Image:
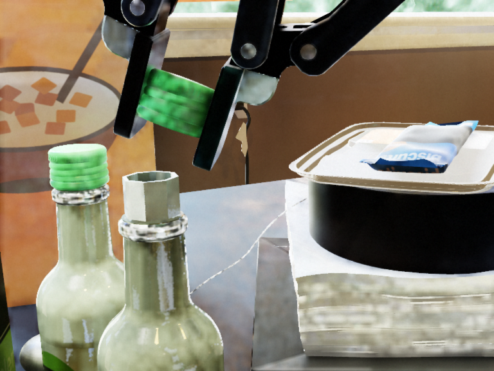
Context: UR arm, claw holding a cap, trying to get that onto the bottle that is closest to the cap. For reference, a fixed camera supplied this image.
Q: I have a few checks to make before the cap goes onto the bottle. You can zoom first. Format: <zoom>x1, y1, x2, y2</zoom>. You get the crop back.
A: <zoom>80, 20, 280, 220</zoom>
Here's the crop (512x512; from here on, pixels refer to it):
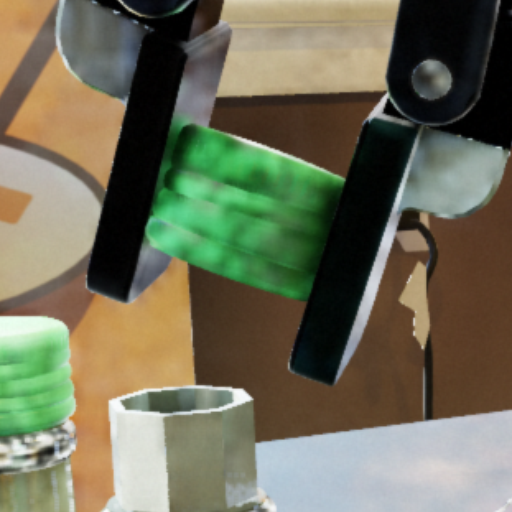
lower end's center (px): [230, 273]
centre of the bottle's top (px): [180, 400]
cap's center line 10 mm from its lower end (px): [255, 203]
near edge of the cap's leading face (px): [234, 281]
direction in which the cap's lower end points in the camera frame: [-0.34, 0.93, 0.10]
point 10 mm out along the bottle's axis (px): [175, 330]
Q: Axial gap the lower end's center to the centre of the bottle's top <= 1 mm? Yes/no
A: no
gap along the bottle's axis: 18 mm
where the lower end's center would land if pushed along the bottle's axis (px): [237, 406]
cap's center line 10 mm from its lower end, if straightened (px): [226, 199]
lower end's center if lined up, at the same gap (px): [172, 269]
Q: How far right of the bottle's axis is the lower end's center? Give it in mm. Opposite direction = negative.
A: 8
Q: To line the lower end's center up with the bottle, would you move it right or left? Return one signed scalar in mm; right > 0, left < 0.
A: -8
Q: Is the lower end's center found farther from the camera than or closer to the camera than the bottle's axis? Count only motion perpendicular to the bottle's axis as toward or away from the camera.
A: closer
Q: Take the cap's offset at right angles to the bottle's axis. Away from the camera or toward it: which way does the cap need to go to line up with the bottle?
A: away
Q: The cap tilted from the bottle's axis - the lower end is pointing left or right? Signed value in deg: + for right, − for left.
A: -22
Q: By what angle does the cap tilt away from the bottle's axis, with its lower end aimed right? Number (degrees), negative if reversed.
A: -22
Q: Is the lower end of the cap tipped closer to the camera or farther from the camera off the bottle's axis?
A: closer
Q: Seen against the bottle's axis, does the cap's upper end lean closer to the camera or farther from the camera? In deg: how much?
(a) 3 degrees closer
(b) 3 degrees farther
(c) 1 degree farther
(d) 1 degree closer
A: b
